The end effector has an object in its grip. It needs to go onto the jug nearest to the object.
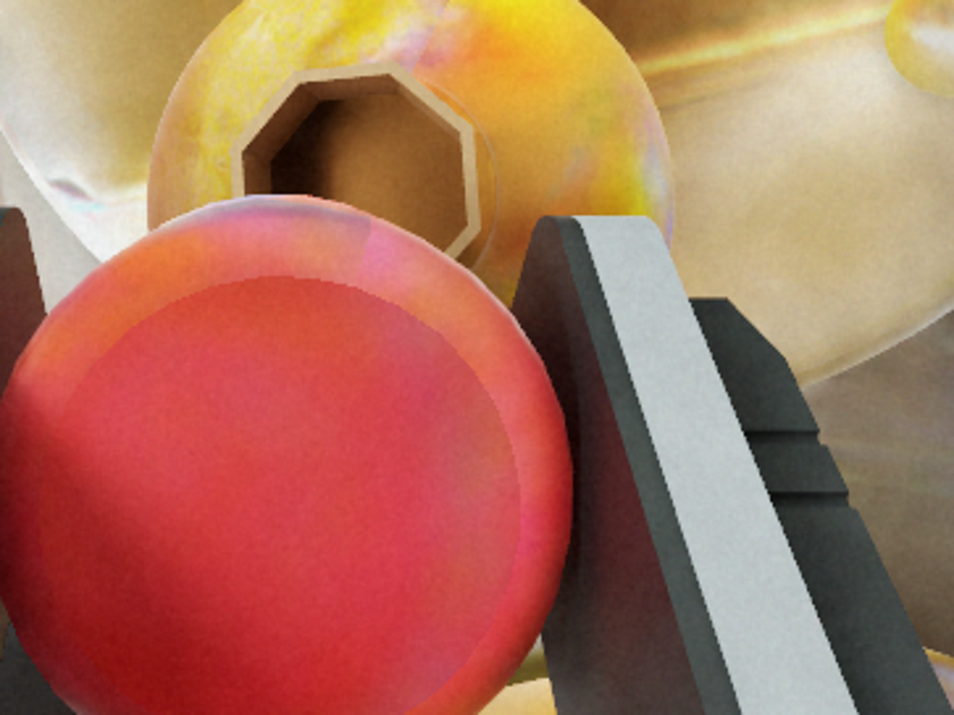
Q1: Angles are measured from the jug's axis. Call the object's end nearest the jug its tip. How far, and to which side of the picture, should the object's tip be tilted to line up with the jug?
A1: 12° to the right
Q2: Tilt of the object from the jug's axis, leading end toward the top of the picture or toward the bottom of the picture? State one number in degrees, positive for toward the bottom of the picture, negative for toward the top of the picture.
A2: -4
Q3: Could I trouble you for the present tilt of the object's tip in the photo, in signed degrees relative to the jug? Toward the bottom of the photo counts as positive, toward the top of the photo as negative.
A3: -4°
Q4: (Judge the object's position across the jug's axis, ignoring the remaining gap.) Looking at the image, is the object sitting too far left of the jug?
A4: Yes
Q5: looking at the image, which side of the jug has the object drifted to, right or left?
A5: left
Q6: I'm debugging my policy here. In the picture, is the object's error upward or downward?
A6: Downward
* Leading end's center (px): (277, 417)
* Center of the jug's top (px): (352, 188)
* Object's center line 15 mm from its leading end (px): (280, 477)
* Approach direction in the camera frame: [0.19, 0.01, 0.98]
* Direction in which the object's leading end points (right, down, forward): [-0.03, -0.06, 1.00]
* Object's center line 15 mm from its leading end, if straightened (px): (230, 460)
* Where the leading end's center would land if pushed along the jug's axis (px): (339, 361)
